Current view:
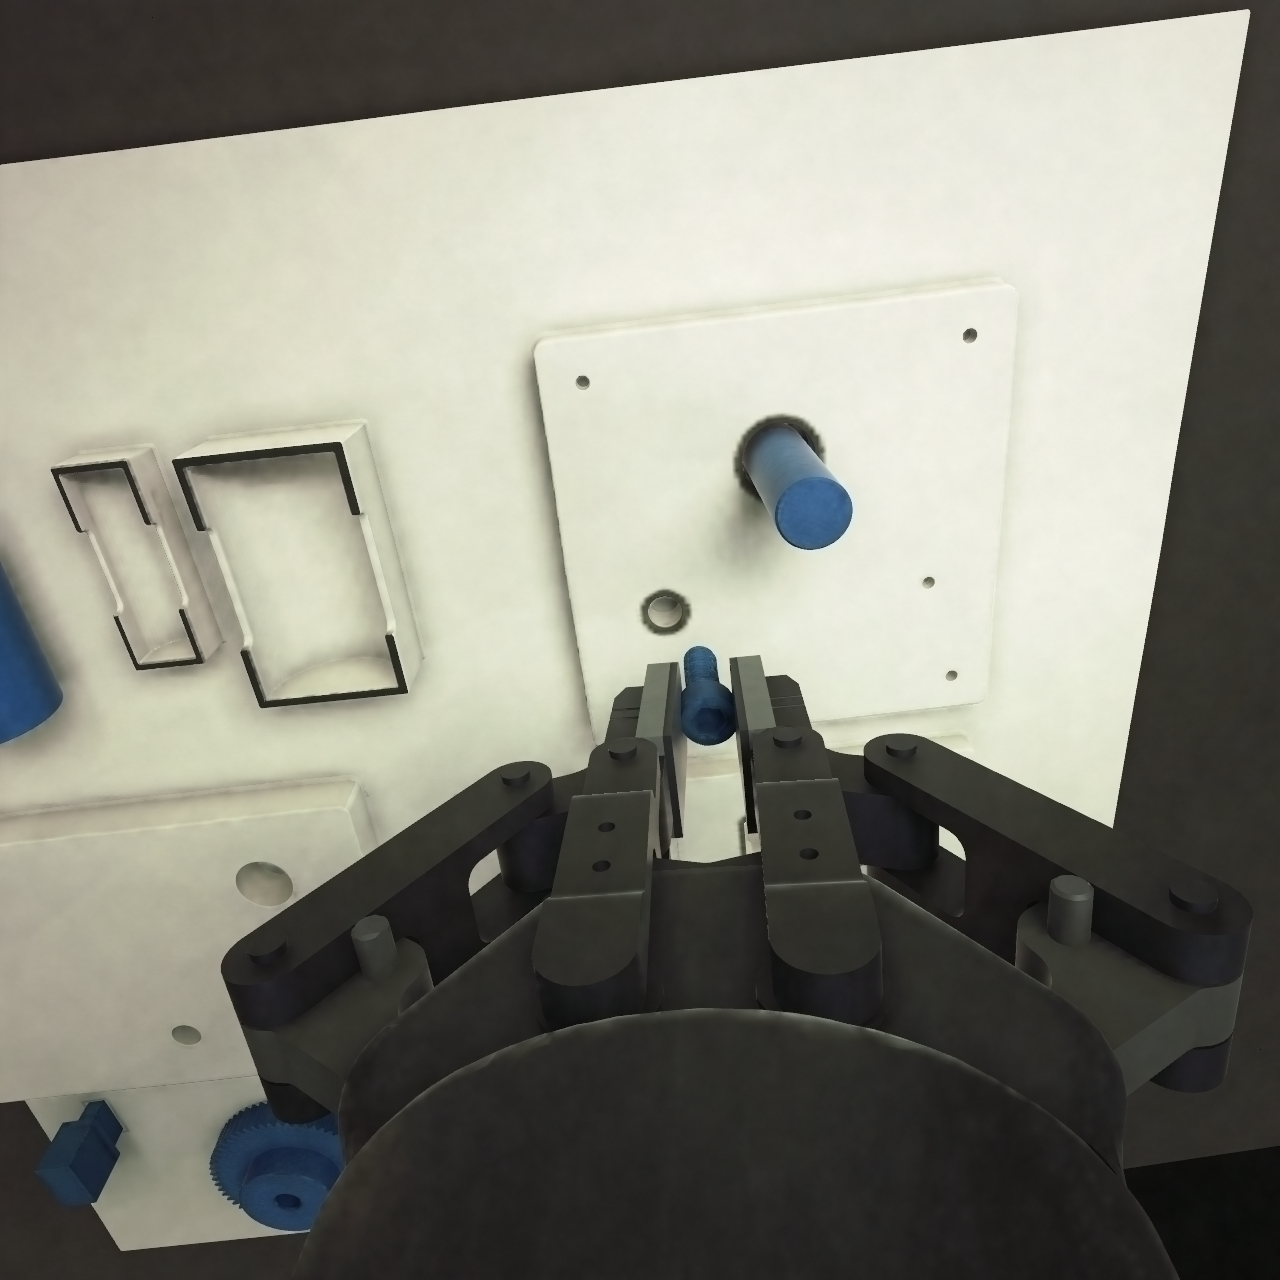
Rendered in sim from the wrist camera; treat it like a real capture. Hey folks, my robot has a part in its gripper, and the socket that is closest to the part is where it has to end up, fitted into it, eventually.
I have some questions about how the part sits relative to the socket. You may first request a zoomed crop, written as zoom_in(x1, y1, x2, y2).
zoom_in(580, 550, 780, 750)
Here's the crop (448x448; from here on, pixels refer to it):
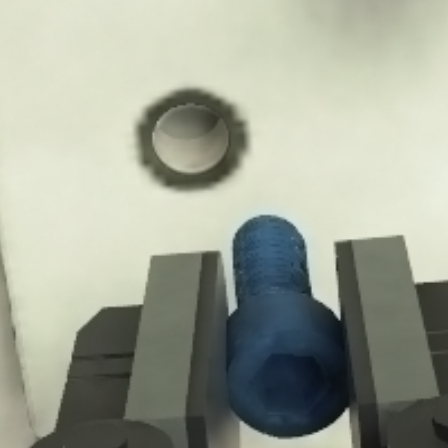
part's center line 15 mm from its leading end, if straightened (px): [283, 317]
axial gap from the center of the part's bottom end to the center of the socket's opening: 23.2 mm
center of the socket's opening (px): [190, 141]
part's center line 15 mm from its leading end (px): [279, 317]

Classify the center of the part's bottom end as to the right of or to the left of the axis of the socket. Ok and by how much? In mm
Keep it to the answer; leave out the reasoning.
right, 6.5 mm

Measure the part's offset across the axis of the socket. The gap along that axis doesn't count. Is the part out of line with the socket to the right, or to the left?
right
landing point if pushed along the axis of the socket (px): [249, 153]
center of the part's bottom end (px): [268, 246]

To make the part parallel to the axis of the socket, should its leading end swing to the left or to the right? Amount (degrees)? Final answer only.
left, 1 deg

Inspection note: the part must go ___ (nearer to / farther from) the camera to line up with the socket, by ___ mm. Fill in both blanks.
Nearer to, 2.9 mm
